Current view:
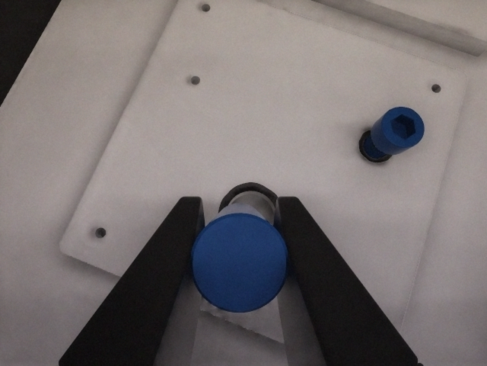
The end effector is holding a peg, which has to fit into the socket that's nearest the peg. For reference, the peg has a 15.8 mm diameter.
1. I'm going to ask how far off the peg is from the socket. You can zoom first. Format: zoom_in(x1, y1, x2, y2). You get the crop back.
zoom_in(150, 130, 330, 310)
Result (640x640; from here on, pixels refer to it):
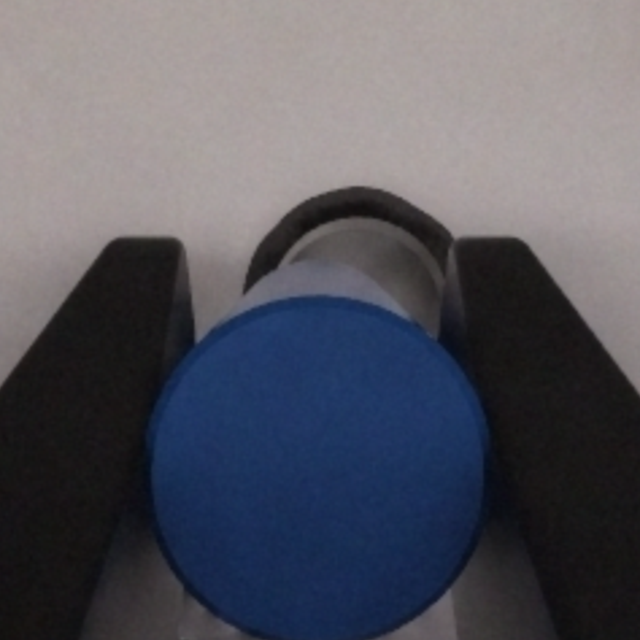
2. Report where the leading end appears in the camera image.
[316, 348]
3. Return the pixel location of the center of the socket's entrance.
[359, 305]
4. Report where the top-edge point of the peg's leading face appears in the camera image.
[316, 259]
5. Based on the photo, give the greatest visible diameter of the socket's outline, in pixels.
183
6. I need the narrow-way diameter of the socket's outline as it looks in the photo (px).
179
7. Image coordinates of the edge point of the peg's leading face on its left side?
[227, 348]
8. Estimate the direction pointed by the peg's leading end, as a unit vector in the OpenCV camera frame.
[-0.02, 0.03, 1.00]
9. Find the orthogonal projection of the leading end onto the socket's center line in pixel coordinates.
[361, 301]
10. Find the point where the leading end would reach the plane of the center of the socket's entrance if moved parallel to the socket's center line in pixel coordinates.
[316, 350]
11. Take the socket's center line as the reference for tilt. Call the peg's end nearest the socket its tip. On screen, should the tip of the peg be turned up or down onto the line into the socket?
down
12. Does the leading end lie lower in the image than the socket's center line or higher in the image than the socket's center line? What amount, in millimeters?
4.2 mm lower
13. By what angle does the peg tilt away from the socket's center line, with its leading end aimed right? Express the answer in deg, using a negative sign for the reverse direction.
0
